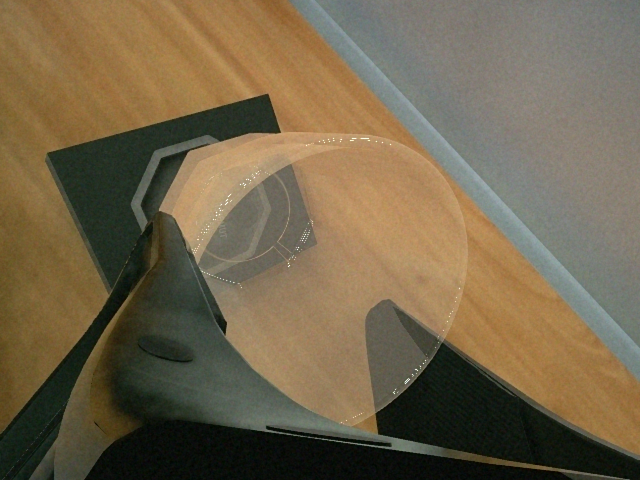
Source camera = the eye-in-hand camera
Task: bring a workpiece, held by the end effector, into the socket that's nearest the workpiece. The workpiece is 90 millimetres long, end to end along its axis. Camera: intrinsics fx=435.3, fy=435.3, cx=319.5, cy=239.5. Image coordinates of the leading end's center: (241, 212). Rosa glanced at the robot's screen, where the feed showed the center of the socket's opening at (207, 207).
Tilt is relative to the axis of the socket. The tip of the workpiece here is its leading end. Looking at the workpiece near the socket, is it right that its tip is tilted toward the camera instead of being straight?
No

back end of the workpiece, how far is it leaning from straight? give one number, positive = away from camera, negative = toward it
-6°

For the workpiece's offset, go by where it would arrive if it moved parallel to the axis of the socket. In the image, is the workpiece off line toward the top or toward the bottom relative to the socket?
Toward the bottom

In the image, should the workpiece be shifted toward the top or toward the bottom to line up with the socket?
Toward the top

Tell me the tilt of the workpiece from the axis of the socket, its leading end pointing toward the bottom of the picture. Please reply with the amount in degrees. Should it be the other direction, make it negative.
-15

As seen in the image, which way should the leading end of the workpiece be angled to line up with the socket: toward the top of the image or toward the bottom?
bottom

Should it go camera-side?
No.

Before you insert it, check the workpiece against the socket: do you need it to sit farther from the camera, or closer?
Farther
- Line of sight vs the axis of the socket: 19°
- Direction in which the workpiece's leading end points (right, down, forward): [-0.44, -0.31, 0.84]
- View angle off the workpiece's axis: 22°
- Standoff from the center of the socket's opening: 71 mm
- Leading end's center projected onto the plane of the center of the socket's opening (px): (191, 212)
